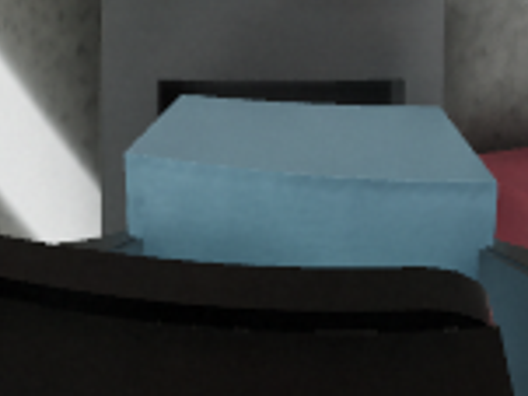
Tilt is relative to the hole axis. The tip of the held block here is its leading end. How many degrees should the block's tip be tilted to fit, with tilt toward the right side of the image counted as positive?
-16°
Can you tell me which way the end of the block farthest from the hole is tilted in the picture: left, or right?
Left
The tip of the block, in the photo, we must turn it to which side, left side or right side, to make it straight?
left
